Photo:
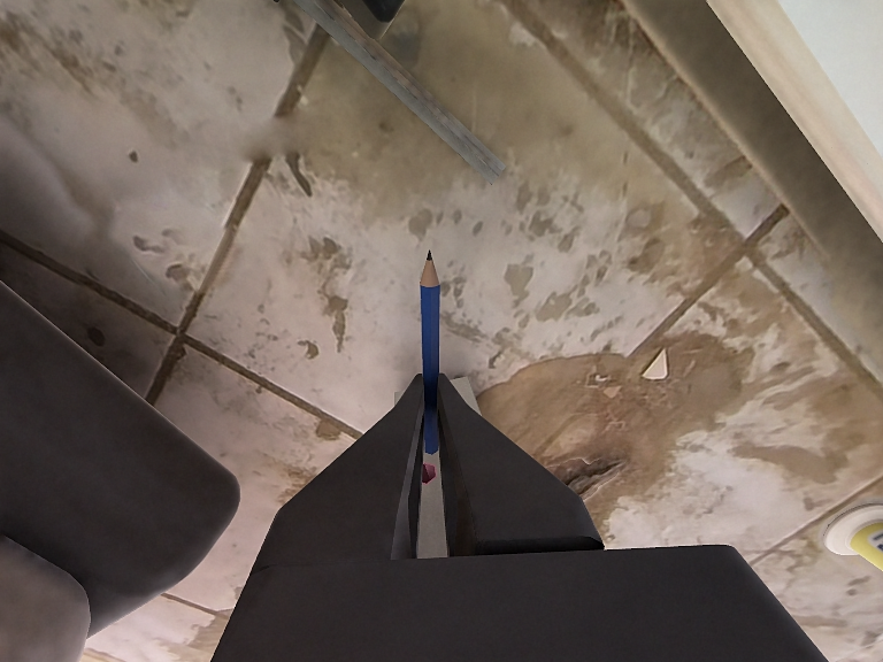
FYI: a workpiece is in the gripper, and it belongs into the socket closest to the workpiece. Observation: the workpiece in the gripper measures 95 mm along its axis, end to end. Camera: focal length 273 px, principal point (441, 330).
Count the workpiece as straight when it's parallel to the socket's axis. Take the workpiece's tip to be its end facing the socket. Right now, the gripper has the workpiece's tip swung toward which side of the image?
Left
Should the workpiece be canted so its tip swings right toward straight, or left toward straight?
Right
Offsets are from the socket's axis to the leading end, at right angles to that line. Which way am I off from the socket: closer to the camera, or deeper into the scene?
Closer to the camera.
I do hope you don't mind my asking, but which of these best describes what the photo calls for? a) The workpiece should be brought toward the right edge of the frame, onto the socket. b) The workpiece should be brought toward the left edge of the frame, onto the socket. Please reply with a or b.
b
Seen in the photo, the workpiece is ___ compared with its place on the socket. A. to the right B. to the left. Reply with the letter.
A
